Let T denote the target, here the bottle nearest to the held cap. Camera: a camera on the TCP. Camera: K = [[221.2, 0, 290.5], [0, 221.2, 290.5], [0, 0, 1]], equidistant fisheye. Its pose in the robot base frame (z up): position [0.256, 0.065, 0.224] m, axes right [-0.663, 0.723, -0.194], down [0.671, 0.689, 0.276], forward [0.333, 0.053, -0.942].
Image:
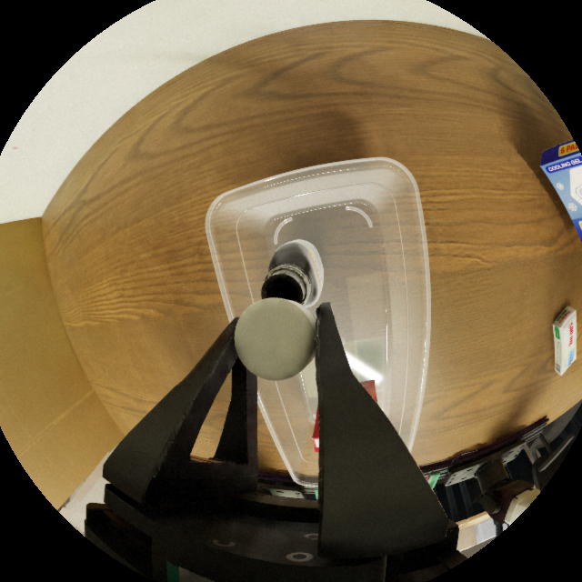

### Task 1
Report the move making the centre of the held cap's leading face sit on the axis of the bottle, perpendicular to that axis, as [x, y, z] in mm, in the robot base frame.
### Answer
[3.3, -10.7, 0.0]

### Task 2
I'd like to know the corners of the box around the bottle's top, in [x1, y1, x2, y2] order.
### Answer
[260, 274, 302, 315]

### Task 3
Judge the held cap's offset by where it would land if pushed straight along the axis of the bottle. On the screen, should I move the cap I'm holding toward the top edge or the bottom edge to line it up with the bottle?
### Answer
top

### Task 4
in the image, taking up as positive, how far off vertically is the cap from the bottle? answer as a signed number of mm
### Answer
-5 mm

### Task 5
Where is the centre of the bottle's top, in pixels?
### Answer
(281, 295)

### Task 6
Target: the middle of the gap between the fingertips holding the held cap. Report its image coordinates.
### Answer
(284, 318)

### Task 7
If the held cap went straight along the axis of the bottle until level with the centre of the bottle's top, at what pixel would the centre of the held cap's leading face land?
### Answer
(299, 304)

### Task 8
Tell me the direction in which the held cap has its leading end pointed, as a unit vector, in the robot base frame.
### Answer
[0.25, 0.30, -0.92]

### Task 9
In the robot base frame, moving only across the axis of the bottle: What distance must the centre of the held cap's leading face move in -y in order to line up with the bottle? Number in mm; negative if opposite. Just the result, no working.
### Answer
11

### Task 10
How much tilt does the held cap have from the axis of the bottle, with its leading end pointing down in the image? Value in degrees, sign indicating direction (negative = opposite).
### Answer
23

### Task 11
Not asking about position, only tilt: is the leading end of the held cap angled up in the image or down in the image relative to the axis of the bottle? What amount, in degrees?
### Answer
down, 23°

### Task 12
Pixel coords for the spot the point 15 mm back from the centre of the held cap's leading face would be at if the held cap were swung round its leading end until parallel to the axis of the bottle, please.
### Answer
(273, 356)

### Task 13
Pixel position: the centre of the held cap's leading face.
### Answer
(283, 336)

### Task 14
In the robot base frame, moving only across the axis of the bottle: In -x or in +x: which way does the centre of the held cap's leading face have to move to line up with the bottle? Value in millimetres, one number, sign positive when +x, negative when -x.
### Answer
3

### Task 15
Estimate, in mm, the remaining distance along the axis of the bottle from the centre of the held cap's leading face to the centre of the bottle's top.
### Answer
39 mm

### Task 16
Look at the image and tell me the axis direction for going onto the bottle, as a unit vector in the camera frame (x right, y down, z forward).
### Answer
[0.19, -0.28, 0.94]

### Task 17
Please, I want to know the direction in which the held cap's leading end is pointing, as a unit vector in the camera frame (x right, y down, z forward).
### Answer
[0.23, 0.12, 0.97]

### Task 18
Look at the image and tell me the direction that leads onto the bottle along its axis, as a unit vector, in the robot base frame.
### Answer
[0.00, 0.00, -1.00]
